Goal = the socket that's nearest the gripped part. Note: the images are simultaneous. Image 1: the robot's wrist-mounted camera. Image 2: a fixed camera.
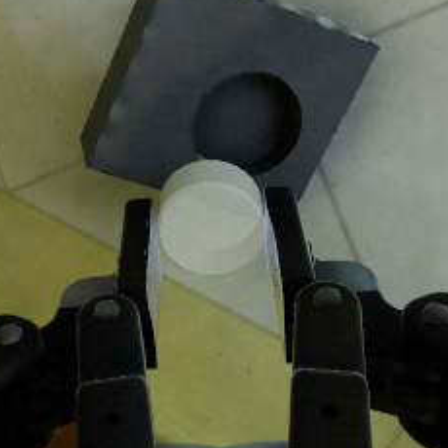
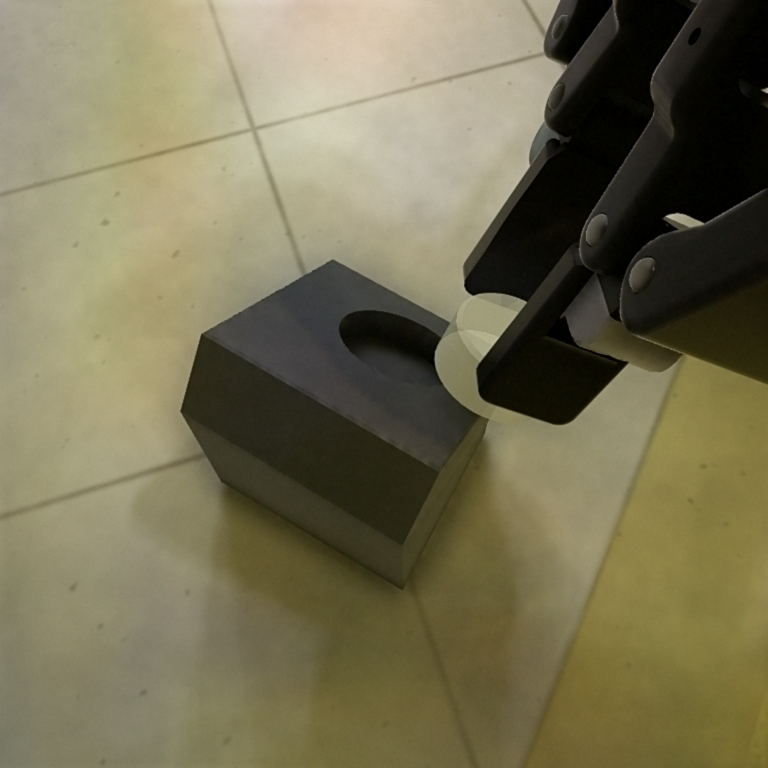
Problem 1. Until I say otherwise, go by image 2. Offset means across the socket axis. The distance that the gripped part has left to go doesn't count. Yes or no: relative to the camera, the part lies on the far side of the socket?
No
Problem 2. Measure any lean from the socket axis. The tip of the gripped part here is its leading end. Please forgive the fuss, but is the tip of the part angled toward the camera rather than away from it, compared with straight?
No
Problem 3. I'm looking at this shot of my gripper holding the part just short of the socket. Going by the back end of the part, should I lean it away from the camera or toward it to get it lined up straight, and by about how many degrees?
Away from the camera, 13°
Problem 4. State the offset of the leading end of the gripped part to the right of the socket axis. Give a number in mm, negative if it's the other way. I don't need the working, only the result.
+21.5
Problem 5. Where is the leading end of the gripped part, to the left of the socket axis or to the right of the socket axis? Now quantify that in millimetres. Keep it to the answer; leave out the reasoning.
Right, 21.5 mm
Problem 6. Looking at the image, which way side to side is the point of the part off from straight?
Left
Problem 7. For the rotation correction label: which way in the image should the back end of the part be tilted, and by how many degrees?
Left, 4°
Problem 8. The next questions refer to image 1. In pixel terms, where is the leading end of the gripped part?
[210, 206]
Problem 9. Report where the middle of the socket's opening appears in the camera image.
[246, 126]
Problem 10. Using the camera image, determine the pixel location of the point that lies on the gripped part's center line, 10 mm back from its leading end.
[210, 225]
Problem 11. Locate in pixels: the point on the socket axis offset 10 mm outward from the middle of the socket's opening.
[258, 141]
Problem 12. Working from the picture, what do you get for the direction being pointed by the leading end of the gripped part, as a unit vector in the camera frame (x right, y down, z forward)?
[0.09, -0.39, 0.92]
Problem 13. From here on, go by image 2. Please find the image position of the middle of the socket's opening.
[400, 345]
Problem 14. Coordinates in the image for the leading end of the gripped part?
[490, 374]
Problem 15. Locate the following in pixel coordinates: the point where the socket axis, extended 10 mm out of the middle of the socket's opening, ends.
[415, 310]
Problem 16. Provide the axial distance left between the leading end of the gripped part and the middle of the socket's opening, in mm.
6.1 mm
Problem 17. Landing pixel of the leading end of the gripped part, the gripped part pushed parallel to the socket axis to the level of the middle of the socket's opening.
[480, 395]
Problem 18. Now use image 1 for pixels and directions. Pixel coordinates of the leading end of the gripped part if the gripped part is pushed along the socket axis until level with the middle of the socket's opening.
[204, 195]
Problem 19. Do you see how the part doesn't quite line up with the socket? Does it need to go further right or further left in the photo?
It needs to go further right.
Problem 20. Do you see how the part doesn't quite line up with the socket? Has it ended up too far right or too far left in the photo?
It's ended up too far left.
